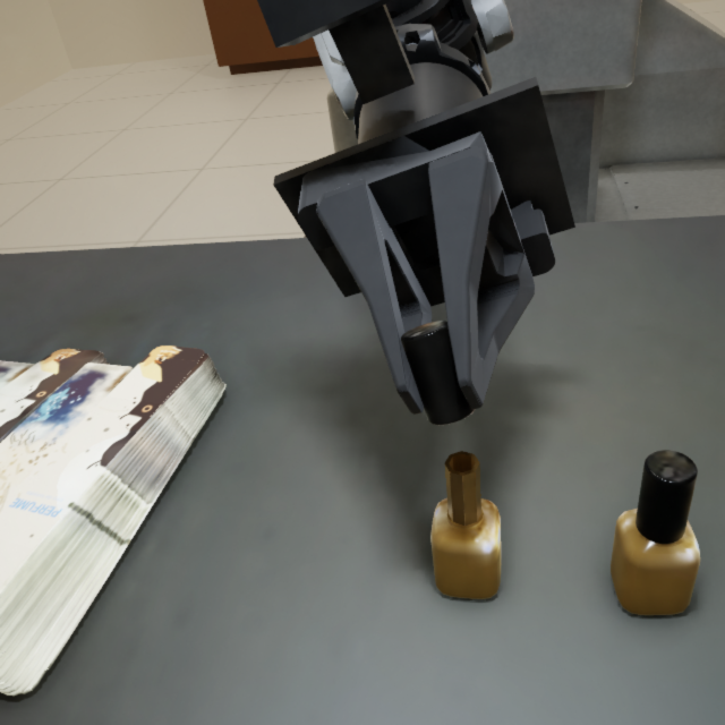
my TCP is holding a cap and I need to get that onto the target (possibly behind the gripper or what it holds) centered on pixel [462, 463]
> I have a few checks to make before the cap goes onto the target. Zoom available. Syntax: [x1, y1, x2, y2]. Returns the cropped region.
[360, 270, 590, 500]
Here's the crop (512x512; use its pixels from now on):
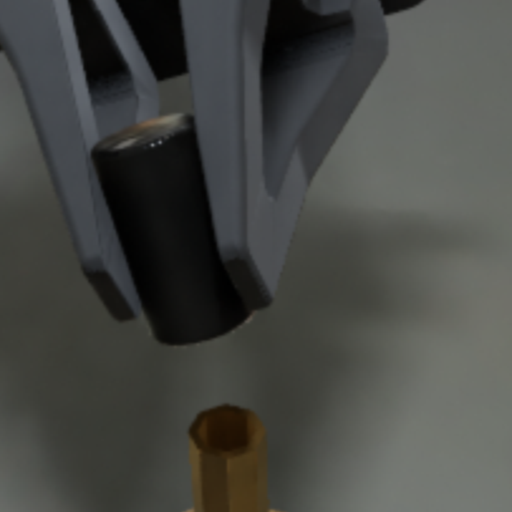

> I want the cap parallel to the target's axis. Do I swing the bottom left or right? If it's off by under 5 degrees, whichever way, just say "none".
left

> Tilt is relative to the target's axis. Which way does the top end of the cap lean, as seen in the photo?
Left

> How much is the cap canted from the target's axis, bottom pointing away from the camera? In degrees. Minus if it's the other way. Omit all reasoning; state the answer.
-20

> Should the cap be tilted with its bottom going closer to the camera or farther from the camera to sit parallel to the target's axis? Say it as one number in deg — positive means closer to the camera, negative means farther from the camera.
-20

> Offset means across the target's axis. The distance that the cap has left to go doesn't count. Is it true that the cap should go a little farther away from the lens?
Yes

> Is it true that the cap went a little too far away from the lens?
No

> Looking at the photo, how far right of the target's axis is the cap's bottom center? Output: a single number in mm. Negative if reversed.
-2.2

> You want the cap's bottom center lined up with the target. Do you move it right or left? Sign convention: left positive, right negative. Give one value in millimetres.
-2.2

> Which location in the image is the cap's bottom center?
(205, 323)

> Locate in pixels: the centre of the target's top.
(227, 431)

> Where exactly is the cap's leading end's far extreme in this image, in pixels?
(209, 303)

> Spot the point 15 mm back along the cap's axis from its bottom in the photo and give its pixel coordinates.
(173, 228)

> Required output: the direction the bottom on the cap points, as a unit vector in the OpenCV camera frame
[0.33, 0.92, 0.23]

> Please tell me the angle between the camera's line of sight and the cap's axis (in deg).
70

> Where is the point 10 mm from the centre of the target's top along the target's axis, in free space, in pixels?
(224, 383)

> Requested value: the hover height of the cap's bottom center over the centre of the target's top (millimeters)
25.3

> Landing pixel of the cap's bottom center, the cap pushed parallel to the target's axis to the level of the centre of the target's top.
(213, 450)

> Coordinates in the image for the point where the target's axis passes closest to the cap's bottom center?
(220, 305)

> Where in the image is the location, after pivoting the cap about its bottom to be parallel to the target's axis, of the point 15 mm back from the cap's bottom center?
(200, 240)
